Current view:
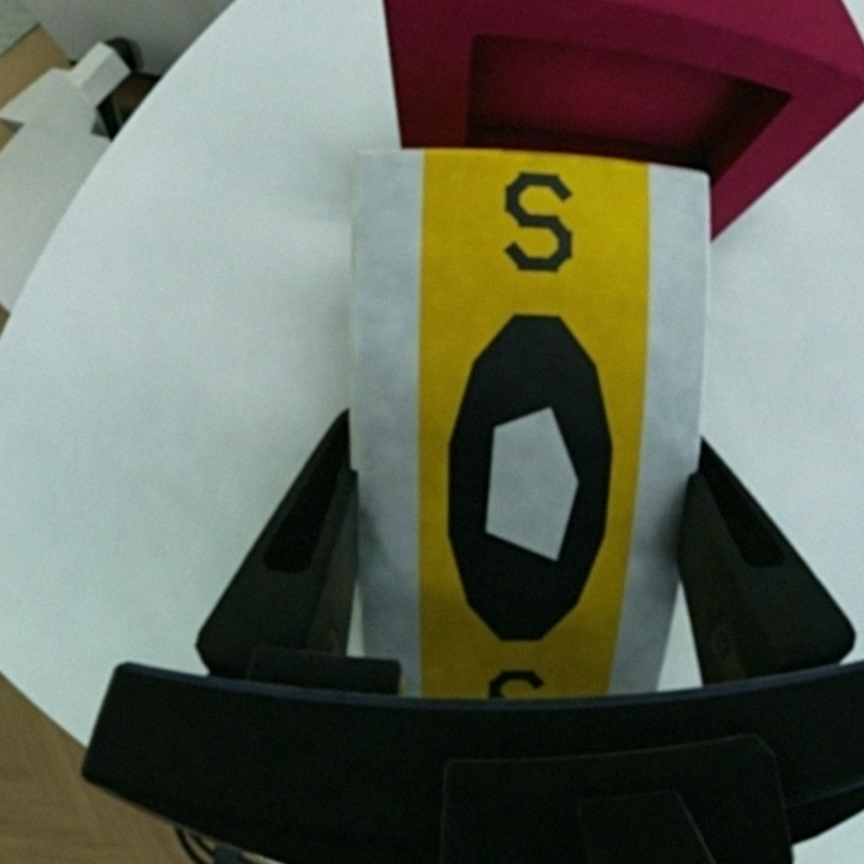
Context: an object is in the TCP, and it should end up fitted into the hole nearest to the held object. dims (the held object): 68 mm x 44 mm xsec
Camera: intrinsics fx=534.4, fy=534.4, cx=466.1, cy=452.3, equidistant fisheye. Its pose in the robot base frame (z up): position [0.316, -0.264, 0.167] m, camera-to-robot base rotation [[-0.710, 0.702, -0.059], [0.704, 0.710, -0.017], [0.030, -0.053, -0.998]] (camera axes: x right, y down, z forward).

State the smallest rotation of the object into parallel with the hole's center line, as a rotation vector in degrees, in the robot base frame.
[11, -11, -1]
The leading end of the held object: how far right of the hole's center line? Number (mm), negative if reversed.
-22.3
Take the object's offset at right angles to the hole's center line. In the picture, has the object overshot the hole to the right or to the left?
It has overshot to the left.
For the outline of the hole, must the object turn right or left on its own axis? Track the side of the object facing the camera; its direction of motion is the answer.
right
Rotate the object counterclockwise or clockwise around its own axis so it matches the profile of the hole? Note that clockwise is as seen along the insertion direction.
clockwise
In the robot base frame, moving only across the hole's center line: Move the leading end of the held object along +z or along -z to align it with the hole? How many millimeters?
3.2 mm +z
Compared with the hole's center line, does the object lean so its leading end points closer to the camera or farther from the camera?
closer
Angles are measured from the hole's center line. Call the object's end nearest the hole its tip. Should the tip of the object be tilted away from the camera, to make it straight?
Yes
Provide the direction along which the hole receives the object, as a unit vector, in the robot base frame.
[-0.72, -0.69, 0.00]
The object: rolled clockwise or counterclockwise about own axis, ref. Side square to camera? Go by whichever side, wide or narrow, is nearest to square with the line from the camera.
clockwise
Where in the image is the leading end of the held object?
(526, 182)
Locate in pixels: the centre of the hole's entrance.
(618, 120)
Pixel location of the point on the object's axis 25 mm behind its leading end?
(524, 290)
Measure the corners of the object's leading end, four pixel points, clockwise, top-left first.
(353, 149), (710, 171), (642, 215), (387, 204)
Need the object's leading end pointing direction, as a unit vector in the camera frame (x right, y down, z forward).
[0.02, -0.98, -0.21]
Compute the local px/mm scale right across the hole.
4.2
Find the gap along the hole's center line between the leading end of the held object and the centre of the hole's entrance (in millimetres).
19.2
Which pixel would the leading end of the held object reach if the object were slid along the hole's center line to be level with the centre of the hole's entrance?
(524, 117)
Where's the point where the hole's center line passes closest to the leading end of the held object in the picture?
(626, 185)
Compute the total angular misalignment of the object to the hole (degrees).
15
